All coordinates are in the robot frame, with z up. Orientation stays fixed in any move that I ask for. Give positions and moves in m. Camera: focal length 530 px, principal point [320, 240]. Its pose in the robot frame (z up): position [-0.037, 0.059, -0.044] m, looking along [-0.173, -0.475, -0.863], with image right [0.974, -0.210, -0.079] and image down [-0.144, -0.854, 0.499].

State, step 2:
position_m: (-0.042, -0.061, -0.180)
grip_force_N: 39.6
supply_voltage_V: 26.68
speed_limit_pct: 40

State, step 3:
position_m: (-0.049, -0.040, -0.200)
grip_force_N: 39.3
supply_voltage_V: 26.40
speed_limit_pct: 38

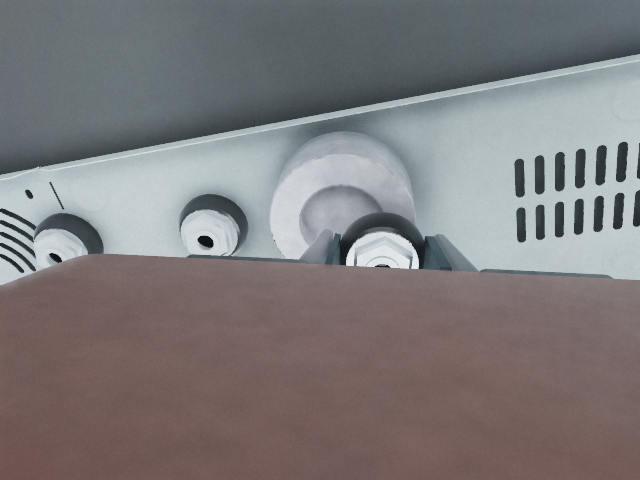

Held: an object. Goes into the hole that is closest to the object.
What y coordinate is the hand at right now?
-0.040
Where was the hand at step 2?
(-0.042, -0.061, -0.180)
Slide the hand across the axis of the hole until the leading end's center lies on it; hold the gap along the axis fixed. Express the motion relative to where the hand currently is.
(-0.014, 0.005, 0.000)
